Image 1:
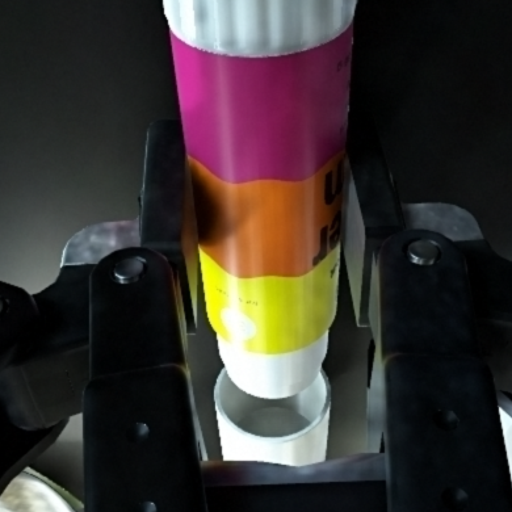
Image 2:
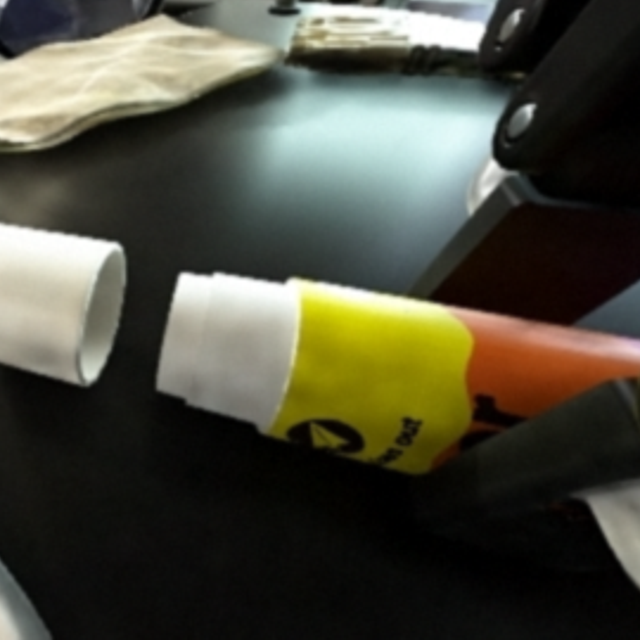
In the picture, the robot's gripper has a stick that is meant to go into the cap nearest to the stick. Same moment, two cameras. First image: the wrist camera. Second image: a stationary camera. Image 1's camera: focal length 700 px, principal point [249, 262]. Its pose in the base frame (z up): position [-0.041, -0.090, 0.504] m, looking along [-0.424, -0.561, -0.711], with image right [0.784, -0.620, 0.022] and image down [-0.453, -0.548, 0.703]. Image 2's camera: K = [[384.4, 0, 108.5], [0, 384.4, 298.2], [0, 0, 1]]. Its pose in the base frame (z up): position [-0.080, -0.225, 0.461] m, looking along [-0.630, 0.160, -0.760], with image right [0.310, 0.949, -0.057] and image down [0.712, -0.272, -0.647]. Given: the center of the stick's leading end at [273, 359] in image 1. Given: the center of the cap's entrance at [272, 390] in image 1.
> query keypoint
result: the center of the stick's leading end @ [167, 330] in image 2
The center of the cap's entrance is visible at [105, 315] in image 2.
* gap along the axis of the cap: 13 mm
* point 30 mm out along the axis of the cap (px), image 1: [270, 314]
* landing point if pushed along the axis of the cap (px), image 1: [274, 391]
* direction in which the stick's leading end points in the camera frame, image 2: [-0.95, -0.20, 0.23]
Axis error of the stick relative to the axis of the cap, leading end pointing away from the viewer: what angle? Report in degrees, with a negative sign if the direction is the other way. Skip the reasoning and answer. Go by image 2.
-1
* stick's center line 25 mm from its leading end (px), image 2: [300, 360]
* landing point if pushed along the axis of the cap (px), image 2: [104, 316]
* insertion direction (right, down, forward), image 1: [0.04, 0.71, 0.70]
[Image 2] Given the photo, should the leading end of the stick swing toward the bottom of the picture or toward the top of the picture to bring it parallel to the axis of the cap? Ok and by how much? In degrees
0°
